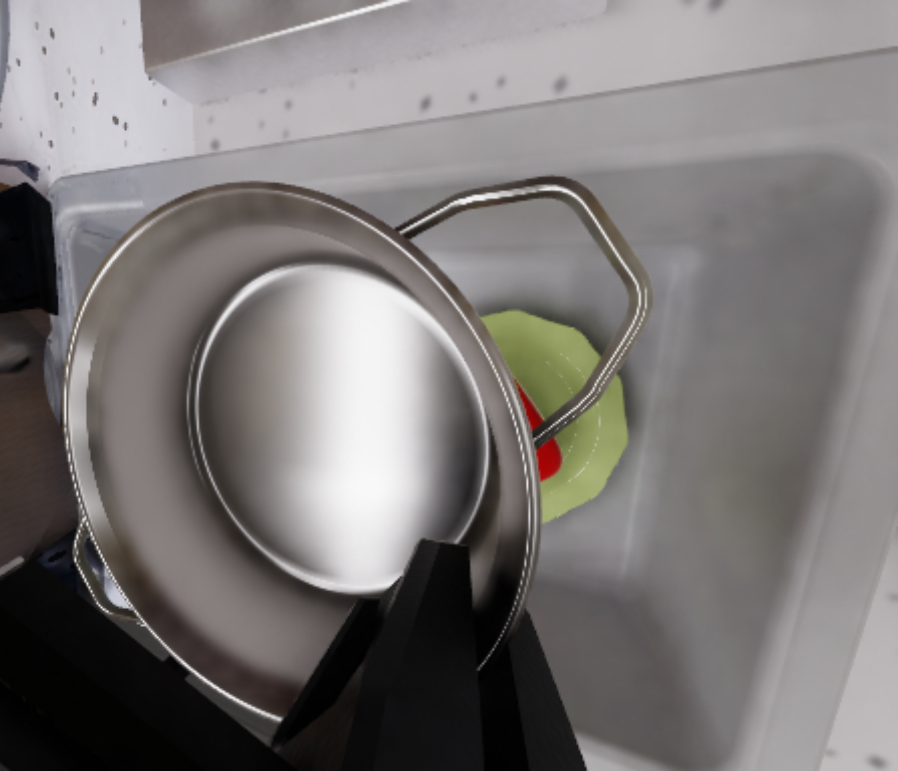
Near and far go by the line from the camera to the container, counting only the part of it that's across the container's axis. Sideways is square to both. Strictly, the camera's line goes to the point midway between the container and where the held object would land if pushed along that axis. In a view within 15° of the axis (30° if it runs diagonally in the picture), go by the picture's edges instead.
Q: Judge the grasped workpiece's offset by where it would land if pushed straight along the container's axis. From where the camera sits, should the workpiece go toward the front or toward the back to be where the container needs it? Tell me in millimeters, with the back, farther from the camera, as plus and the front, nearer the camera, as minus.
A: +23 mm
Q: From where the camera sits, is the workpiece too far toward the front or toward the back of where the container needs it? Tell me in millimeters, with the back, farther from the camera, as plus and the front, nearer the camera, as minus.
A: -23 mm
